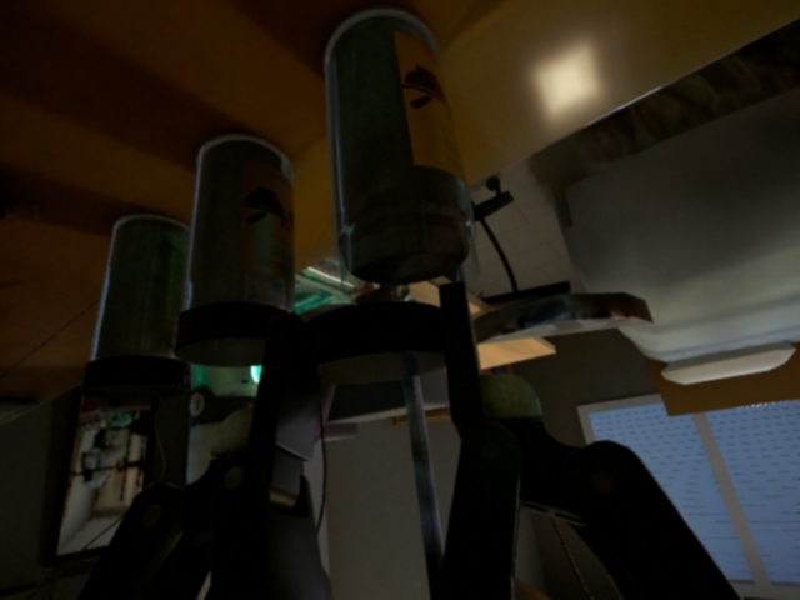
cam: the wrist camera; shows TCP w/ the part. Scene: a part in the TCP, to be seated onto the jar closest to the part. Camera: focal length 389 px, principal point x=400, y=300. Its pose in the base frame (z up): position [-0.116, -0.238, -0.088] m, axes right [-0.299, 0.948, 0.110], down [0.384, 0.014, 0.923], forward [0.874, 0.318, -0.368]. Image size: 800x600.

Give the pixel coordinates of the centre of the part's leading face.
x=376, y=327
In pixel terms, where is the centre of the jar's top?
x=407, y=259
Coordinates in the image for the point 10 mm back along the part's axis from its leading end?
x=379, y=359
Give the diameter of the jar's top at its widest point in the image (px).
126 px
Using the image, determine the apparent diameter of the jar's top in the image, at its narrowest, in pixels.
59 px
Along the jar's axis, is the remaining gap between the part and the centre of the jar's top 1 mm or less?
No
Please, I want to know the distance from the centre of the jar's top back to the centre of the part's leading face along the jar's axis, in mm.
16.1 mm
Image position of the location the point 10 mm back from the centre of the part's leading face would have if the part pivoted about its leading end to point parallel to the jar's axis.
x=379, y=359
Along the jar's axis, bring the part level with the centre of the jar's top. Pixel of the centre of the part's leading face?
x=372, y=279
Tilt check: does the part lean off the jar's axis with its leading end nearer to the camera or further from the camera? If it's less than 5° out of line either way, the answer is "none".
none
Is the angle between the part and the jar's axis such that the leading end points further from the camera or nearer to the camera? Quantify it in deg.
Nearer, 1°
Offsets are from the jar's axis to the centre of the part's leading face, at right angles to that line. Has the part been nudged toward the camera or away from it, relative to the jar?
Away from it
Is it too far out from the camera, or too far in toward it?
Too far out from the camera, 10.9 mm.
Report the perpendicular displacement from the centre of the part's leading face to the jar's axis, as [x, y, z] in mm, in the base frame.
[-13.9, 7.2, 0.0]
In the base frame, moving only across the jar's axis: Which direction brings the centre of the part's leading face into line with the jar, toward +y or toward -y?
+y
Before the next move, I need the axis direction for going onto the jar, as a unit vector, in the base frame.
[0.00, 0.00, -1.00]
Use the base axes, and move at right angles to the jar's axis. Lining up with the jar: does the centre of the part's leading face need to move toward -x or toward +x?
-x
